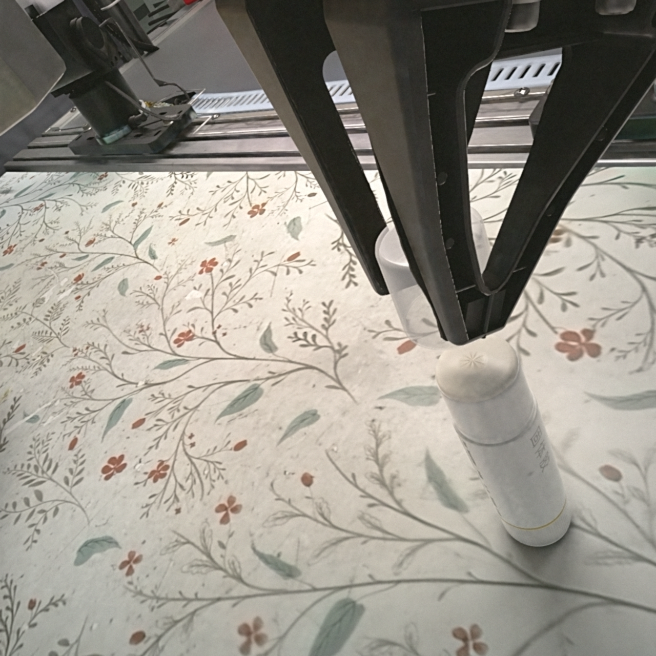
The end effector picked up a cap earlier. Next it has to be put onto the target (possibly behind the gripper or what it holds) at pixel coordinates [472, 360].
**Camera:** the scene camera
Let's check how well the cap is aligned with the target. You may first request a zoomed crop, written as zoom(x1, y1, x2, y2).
zoom(390, 260, 570, 440)
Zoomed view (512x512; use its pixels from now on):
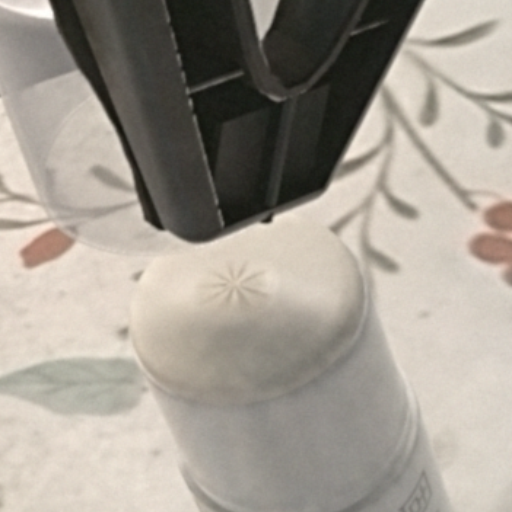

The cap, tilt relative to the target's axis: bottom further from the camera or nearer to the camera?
Nearer

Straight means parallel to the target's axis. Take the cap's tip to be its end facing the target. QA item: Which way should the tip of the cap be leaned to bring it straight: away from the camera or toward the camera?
The tip should be leaned 3° away from the camera.

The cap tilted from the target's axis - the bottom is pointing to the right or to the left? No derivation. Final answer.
Left

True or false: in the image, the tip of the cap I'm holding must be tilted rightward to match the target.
True
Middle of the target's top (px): (235, 285)
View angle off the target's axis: 42°
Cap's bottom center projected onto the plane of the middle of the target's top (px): (233, 283)
